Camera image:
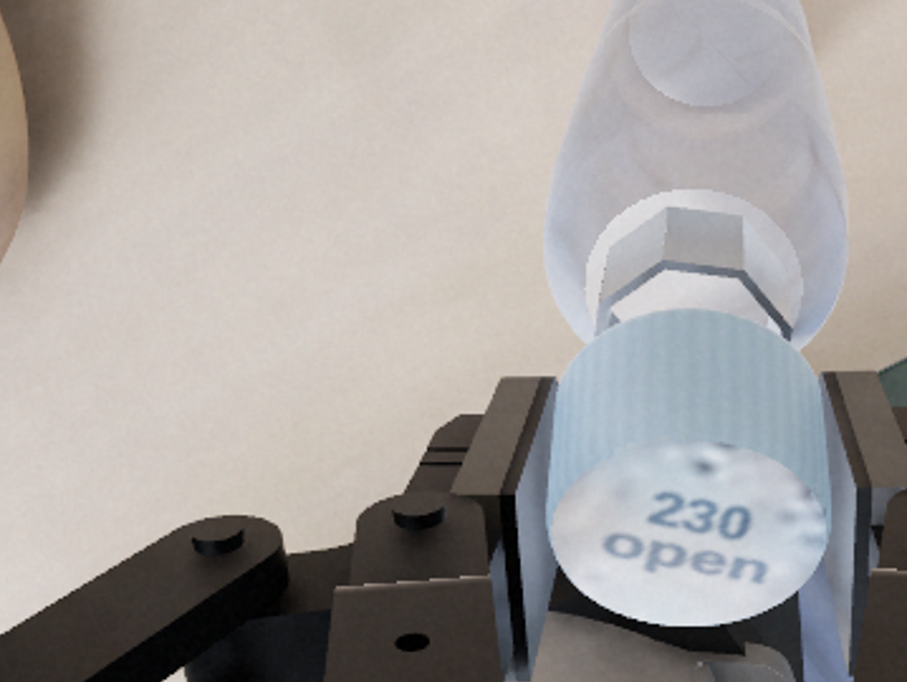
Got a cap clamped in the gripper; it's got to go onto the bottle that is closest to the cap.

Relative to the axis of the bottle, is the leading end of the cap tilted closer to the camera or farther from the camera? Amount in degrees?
Closer, 9°
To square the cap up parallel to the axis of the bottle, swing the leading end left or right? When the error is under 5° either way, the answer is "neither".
neither
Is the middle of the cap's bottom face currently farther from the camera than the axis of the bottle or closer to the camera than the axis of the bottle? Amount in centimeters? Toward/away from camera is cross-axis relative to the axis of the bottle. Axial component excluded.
0.00 cm
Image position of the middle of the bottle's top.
x=690, y=351
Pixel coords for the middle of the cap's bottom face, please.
x=689, y=411
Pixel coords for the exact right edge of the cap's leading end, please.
x=822, y=414
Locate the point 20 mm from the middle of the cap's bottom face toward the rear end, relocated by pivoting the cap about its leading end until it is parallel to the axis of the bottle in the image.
x=684, y=505
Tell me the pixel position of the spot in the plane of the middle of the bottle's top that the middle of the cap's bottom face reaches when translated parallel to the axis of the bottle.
x=692, y=351
